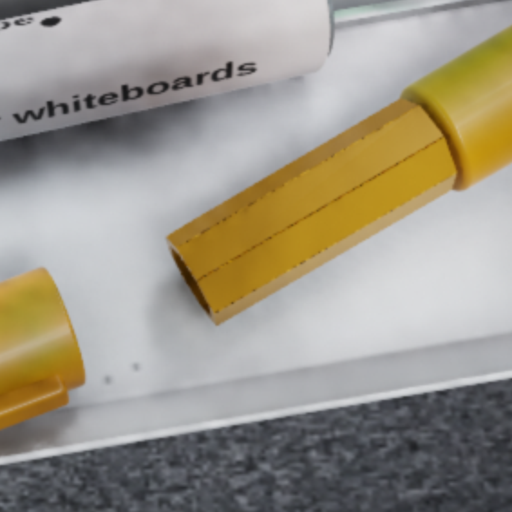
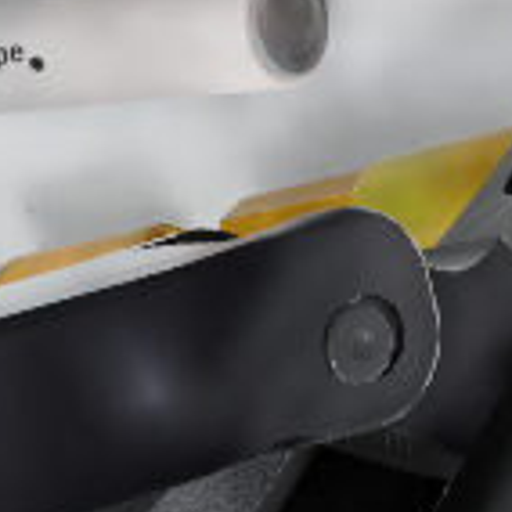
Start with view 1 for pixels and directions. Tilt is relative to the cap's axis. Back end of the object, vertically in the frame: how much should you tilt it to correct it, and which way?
11°, down
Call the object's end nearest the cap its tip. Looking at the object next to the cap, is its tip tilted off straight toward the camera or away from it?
Its tip is tilted off away from the camera.
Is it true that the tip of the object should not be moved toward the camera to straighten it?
No
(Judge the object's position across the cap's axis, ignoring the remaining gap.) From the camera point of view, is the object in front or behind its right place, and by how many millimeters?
Behind, 3 mm
